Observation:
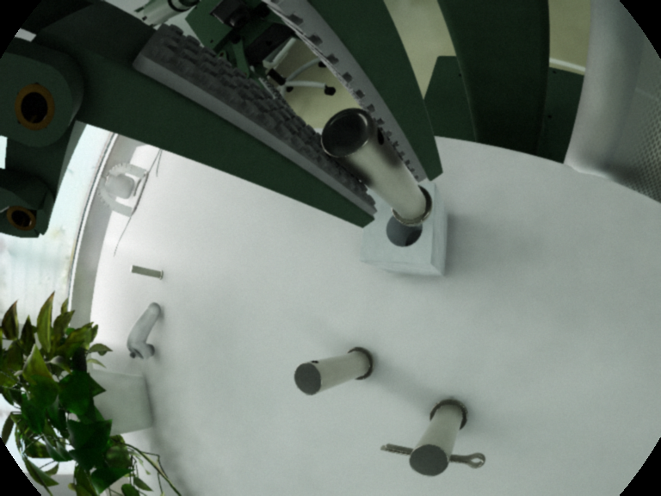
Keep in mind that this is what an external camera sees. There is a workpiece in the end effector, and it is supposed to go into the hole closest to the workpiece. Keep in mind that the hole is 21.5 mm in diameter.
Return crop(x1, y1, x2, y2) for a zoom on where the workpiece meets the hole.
crop(270, 60, 480, 270)
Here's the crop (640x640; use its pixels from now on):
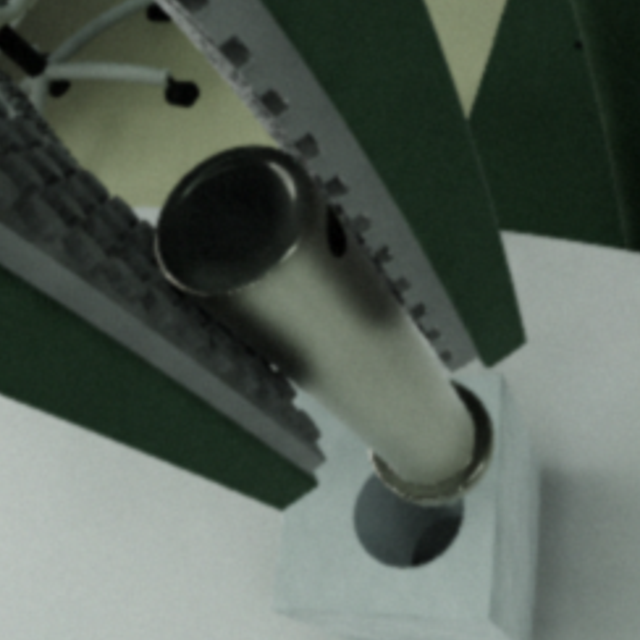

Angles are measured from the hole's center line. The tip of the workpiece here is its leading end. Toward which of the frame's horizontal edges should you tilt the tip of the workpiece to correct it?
Toward the bottom edge

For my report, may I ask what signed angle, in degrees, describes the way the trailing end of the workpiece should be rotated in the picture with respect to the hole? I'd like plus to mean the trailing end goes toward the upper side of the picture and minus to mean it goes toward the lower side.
+6.4°

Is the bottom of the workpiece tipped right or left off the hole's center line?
Left
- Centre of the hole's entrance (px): (407, 511)
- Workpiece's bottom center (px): (433, 444)
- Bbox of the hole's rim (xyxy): [354, 456, 463, 568]
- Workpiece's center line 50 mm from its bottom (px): (302, 293)
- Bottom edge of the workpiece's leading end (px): (442, 505)
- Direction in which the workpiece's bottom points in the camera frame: [0.51, 0.12, 0.85]
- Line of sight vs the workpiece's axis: 20.5°
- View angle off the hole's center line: 24.6°
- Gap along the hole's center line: 31.1 mm
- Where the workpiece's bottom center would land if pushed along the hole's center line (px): (479, 508)
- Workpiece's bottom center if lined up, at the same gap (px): (346, 450)
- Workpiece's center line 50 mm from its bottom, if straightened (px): (280, 248)
